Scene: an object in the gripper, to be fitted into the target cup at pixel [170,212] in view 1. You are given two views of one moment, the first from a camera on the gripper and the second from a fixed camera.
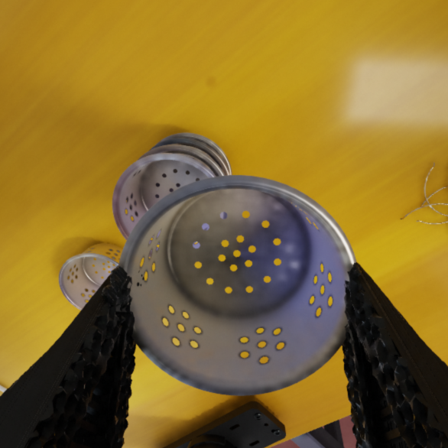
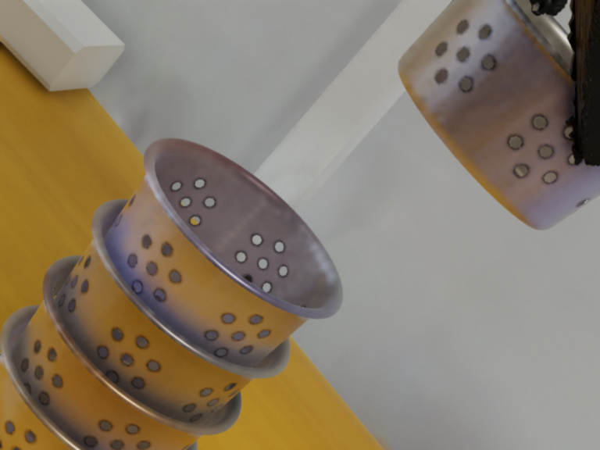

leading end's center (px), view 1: (236, 253)
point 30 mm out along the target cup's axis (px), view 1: (159, 233)
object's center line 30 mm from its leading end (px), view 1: (236, 287)
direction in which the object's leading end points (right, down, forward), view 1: [0.05, -0.26, 0.96]
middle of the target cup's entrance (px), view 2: (248, 224)
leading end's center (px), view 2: (469, 147)
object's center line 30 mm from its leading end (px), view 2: (556, 72)
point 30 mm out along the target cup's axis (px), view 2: (311, 151)
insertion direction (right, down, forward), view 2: [-0.62, 0.70, 0.34]
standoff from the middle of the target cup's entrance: 69 mm
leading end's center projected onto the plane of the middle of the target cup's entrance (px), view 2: (305, 326)
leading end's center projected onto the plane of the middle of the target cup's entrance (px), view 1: (238, 195)
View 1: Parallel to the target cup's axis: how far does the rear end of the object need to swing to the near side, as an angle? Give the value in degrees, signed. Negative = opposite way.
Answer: -8
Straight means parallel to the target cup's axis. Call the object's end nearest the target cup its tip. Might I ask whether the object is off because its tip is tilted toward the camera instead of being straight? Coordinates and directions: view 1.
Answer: No
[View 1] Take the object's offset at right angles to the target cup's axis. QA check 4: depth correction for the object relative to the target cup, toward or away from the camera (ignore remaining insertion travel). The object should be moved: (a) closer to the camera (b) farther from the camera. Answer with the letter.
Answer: b
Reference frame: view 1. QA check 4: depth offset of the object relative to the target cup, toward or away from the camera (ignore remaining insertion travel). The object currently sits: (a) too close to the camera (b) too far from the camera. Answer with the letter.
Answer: a
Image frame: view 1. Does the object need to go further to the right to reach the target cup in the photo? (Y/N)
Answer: N
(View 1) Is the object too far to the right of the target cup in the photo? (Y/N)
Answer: Y
